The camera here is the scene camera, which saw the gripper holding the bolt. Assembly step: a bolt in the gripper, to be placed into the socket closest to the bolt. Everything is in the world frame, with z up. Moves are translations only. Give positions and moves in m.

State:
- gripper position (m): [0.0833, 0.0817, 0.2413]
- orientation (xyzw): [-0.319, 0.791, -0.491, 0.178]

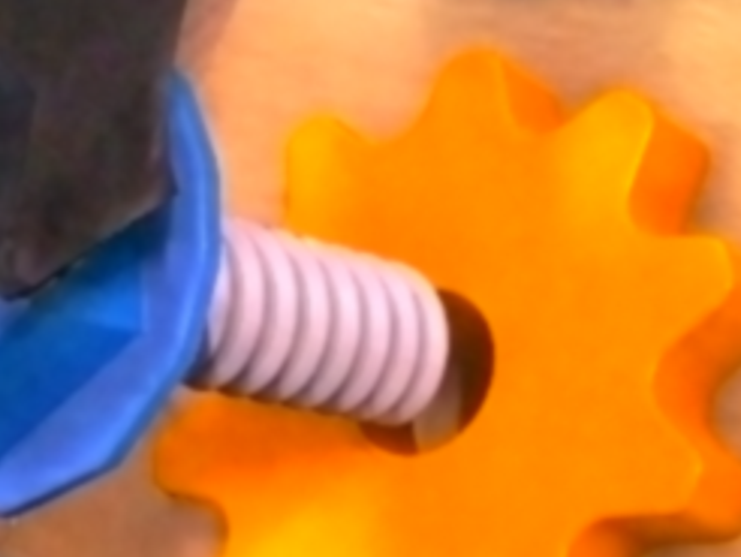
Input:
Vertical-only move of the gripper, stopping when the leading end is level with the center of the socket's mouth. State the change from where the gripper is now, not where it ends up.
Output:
[0.0000, 0.0000, -0.0037]
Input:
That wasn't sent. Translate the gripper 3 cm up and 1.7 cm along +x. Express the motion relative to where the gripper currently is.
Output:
[0.0170, 0.0000, 0.0300]
